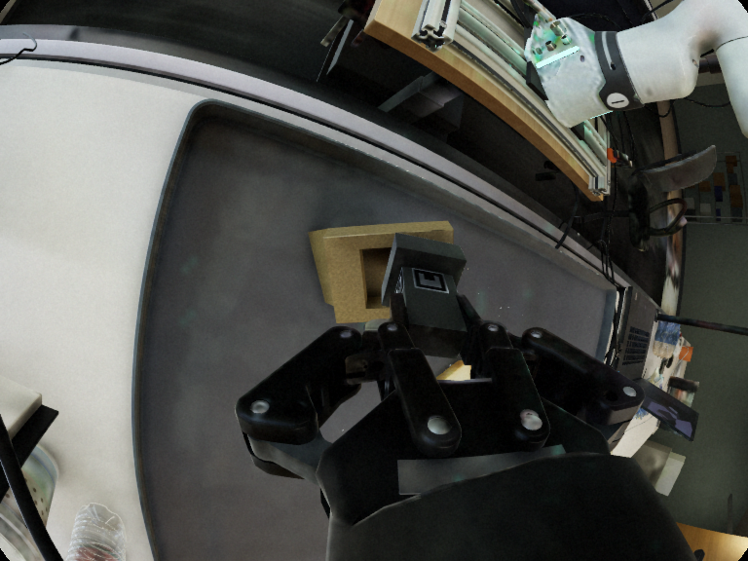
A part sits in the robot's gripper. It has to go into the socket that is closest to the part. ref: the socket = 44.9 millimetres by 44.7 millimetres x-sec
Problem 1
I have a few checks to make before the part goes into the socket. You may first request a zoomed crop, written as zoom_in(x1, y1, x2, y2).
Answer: zoom_in(340, 150, 570, 380)
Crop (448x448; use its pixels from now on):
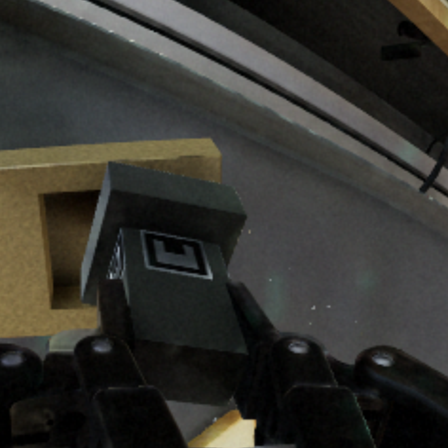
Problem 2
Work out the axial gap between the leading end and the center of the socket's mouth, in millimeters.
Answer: 6.6 mm
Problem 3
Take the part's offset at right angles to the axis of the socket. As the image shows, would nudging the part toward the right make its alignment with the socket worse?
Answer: Yes
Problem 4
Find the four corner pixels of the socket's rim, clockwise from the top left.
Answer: (37, 193), (172, 185), (174, 303), (50, 310)
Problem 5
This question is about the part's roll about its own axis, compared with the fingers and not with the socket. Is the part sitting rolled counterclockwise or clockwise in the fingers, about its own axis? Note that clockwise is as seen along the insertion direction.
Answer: Clockwise
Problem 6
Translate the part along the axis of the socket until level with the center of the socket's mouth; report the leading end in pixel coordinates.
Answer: (153, 220)
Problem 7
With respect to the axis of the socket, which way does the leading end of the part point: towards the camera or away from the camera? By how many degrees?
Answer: Towards, 8.4°
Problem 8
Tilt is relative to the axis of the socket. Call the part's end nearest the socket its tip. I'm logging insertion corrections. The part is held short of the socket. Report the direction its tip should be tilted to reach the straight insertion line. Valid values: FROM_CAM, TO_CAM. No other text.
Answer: FROM_CAM
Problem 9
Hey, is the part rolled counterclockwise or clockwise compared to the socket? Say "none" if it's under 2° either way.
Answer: Clockwise
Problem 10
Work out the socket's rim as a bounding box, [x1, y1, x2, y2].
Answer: [37, 185, 174, 310]
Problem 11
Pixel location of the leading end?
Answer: (155, 228)
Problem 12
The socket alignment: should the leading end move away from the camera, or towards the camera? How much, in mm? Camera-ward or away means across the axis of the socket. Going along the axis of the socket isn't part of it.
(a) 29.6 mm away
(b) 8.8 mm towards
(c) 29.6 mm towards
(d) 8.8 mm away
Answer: d
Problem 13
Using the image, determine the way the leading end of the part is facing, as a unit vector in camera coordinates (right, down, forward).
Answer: [0.02, -0.56, 0.83]
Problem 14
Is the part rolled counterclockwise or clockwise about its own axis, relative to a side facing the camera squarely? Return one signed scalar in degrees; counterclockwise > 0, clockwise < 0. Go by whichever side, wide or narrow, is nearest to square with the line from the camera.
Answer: -25.2
